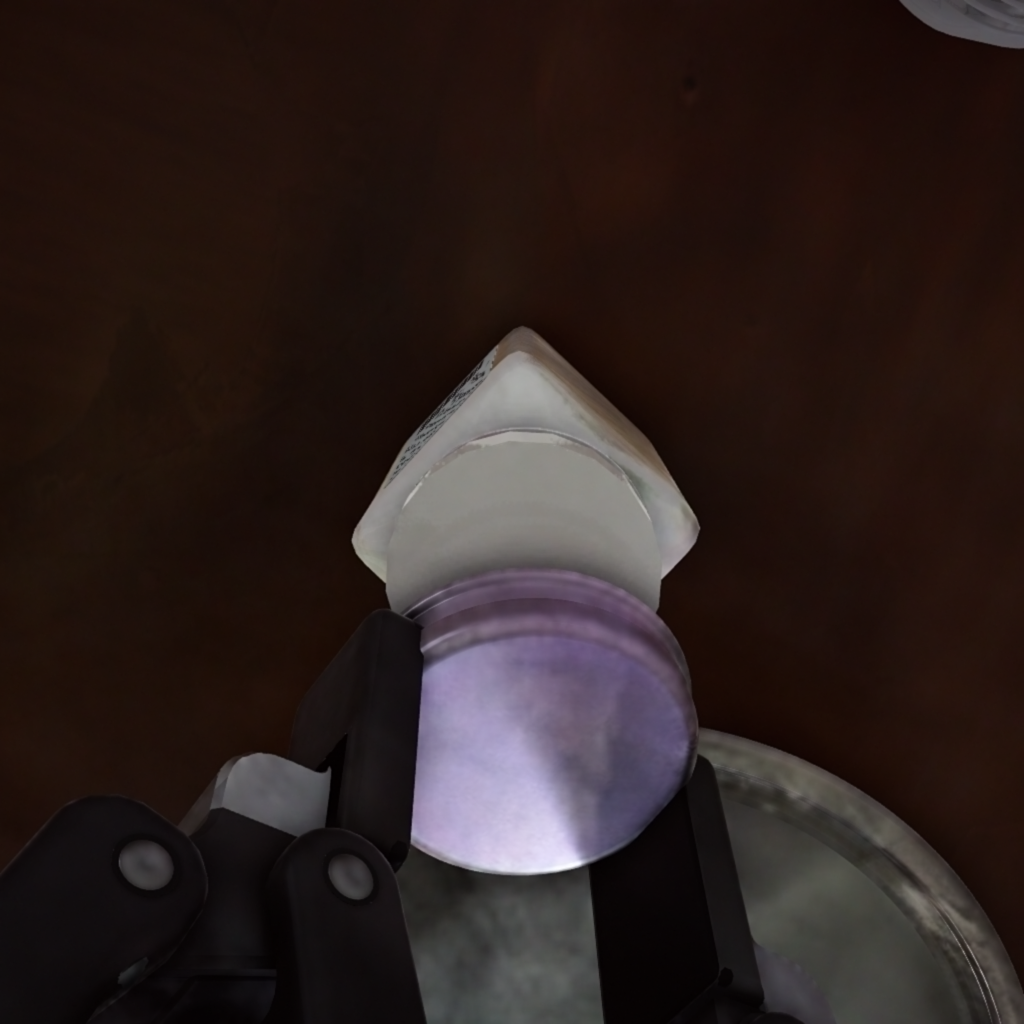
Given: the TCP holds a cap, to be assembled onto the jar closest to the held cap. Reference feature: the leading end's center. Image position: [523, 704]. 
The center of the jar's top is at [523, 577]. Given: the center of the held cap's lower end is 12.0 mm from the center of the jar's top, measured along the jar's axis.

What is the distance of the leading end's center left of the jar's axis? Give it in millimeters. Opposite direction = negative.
-0.4
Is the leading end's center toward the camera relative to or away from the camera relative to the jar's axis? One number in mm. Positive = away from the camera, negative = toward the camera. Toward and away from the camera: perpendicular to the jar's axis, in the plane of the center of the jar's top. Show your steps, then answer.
Leading end at [523, 704], jar at [523, 577]
Gap along the axis ≈ 12.0 mm
Pushed straight on, it lands at [523, 673]
Its miss has a component of 95.3 px away from the camera
Scale that way ≈ 6.79 px/mm
Offset = 95.3 / 6.79 = 14.0 mm
Answer: 14.0
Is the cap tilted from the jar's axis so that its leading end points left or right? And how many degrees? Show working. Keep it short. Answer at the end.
Leading end at [523, 704]
10 mm back along its center line: [530, 756]
If it were straight, that would be at [522, 734]
The difference has a component of 8.0 px right
At about 8.01 px/mm, that's 8.0 / 8.01 = 1.0 mm
Its tail end leans asin(1.0 / 10) = 6° that way, so its leading end points left
Answer: Left, 6°
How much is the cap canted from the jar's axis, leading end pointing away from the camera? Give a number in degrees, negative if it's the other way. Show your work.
If it were straight, the cap would be seen about 21° from end-on
It's seen about 40° from end-on
Its tail end leans 40 - 21 = 19° away from the camera, so its leading end points toward the camera
Answer: -19
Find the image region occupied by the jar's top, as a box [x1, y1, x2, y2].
[385, 441, 660, 707]
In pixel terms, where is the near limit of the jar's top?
[526, 440]
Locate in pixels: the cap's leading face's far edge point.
[515, 826]
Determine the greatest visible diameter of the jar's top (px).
276 px
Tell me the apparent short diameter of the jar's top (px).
264 px
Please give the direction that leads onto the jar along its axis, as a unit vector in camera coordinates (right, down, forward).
[0.02, -0.22, 0.98]
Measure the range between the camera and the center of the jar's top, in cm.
17.0 cm
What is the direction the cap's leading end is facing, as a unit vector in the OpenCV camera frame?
[-0.08, -0.51, 0.85]
